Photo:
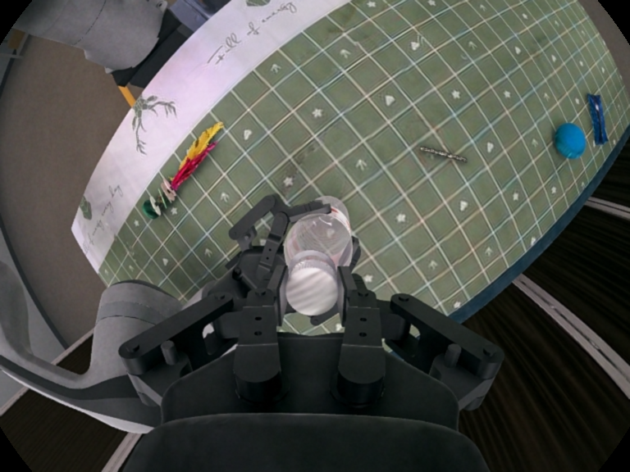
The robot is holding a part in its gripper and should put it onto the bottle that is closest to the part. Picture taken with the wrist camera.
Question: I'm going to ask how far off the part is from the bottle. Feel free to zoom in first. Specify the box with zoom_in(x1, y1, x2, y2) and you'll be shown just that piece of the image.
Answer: zoom_in(260, 200, 370, 310)
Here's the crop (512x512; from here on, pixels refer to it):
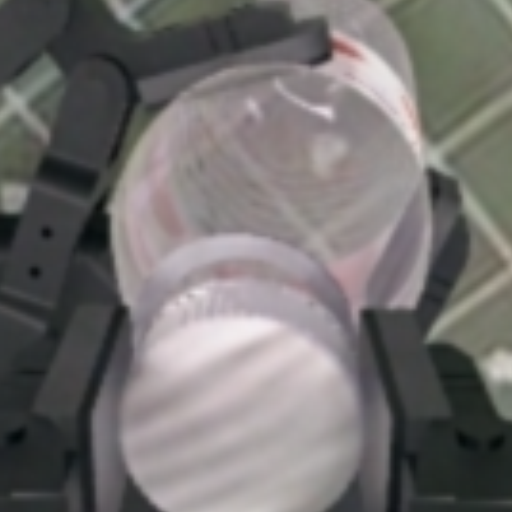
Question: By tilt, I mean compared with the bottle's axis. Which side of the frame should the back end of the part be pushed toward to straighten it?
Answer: Left
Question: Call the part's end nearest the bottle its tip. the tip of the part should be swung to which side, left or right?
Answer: right
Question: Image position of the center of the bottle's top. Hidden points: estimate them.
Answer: [242, 340]
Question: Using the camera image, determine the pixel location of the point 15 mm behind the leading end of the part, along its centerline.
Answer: [242, 430]
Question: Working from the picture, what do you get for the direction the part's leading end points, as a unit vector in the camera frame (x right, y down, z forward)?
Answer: [0.01, -0.19, 0.98]
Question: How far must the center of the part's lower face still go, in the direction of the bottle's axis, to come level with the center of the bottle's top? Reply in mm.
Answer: 14.9 mm
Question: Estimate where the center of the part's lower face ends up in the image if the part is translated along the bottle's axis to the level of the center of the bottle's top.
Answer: [255, 342]
